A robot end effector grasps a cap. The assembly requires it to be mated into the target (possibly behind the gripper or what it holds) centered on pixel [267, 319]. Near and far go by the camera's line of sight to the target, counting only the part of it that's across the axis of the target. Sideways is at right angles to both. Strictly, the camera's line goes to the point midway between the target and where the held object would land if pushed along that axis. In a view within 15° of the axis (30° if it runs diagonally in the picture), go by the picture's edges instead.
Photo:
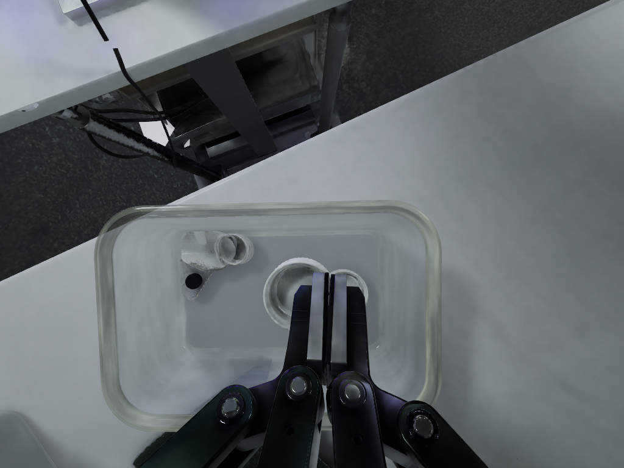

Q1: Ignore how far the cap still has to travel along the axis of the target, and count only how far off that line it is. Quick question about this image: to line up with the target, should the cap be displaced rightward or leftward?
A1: It should be displaced leftward.
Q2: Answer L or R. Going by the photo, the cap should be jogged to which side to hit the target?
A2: L
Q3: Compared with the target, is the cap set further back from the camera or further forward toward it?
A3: Further forward
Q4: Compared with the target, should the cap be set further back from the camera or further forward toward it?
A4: Further back
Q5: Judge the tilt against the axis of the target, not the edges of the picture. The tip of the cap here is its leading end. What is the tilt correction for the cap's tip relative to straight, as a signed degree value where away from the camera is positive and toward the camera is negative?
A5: +4.4°
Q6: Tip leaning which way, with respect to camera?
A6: Toward the camera.
